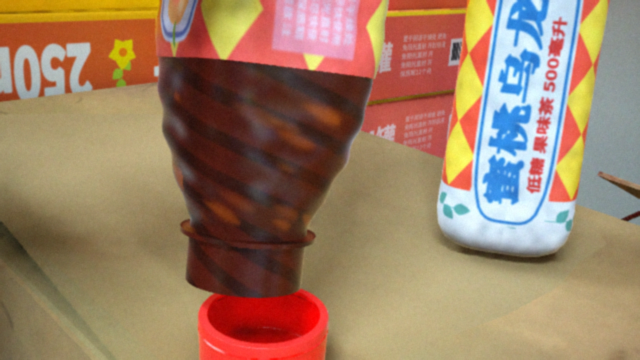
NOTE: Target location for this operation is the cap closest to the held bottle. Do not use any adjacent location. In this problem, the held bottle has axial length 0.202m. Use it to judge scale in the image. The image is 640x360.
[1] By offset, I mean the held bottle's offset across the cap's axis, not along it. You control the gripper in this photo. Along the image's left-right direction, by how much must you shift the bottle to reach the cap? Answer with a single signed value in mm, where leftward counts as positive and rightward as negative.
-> -6.3 mm
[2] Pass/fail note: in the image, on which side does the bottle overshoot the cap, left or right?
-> Left
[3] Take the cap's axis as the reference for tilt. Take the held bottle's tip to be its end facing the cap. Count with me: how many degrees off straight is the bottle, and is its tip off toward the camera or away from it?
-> 13 degrees, toward the camera.
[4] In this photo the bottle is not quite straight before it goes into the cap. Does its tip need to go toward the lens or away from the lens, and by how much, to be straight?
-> Away from the lens, 13°
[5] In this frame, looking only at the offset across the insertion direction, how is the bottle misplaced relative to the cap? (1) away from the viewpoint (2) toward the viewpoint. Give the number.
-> 2
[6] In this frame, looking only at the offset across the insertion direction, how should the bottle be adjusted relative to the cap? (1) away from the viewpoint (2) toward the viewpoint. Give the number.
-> 1
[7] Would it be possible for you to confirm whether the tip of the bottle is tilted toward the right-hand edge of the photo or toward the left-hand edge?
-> It is tilted toward the left-hand edge.
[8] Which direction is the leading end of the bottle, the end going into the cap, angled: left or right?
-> left
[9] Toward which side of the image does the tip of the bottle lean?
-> Left
